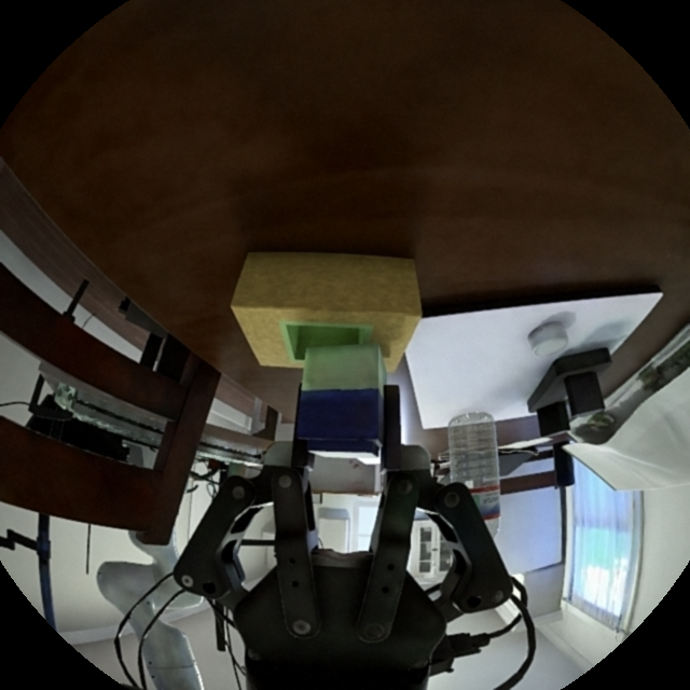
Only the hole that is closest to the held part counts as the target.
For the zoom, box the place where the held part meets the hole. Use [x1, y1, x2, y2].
[240, 250, 470, 480]
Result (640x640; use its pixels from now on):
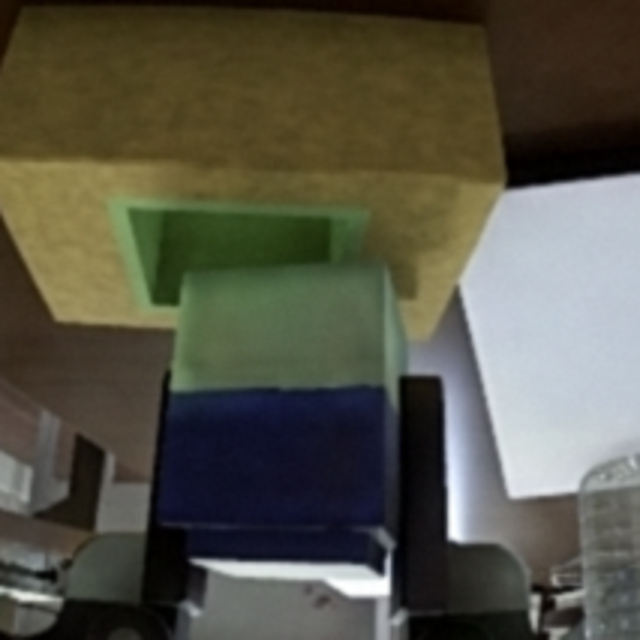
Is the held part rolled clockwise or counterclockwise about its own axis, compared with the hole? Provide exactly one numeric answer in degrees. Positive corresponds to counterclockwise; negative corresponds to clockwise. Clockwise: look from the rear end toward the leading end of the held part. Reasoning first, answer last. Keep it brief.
Across its leading end, its midline runs from [214, 312] to [397, 302]
Matched to the hole, that would run from [210, 302] to [397, 313]
So it's rolled about 16° counterclockwise
=> 16
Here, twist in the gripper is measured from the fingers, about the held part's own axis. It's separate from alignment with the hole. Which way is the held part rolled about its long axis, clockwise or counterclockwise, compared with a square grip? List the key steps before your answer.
Across its leading end, its midline runs from [214, 312] to [397, 302]
Square in the fingers, that would run from [210, 304] to [398, 311]
So it's rolled about 12° counterclockwise
=> counterclockwise
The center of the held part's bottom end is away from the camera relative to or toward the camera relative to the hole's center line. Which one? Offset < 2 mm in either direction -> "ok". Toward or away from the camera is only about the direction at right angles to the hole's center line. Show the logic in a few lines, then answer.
Leading end at [303, 308], hole at [238, 266]
Gap along the axis ≈ 5.0 mm
Pushed straight in, it lands at [304, 281]
Its miss has a component of 11.3 px away from the camera
Scale that way ≈ 2.78 px/mm
Offset = 11.3 / 2.78 = 4.1 mm
=> away
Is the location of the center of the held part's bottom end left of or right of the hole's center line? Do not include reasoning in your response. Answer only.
right
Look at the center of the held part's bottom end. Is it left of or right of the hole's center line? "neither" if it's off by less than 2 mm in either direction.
right
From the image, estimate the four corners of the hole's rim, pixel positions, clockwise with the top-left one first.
[126, 207], [348, 218], [330, 314], [151, 304]
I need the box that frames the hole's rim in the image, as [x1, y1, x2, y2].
[126, 207, 348, 314]
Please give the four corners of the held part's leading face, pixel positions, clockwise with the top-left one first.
[182, 271], [385, 257], [407, 338], [241, 346]
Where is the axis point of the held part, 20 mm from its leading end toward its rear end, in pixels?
[298, 422]
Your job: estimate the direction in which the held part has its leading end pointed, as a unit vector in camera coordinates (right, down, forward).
[0.05, -0.89, 0.46]
